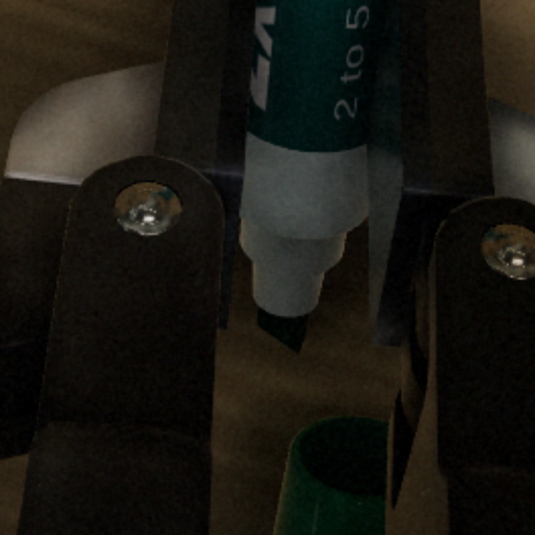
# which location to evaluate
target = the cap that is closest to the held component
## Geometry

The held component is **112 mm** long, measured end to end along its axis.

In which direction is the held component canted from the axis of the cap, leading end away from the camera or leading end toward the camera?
away

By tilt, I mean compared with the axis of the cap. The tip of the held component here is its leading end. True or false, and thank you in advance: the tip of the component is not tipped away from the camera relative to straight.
False

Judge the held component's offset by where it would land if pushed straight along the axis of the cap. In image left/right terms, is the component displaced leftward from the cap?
Yes

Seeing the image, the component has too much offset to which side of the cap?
The left

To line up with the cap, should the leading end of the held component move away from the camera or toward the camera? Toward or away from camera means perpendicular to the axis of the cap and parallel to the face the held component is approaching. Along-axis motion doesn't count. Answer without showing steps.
toward

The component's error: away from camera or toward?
Away from the camera.

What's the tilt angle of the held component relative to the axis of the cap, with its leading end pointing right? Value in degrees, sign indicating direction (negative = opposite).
-2

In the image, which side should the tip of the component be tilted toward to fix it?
Right

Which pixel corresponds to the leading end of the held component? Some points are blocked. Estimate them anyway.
x=289, y=341

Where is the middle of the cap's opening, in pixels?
x=361, y=455

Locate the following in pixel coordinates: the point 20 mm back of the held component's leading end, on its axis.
x=307, y=190

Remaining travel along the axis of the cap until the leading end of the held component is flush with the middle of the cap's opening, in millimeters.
10 mm

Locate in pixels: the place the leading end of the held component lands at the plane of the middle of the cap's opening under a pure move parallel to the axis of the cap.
x=282, y=420

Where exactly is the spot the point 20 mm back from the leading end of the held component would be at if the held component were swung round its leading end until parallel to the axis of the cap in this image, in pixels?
x=303, y=175

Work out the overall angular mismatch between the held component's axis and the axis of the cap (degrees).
8
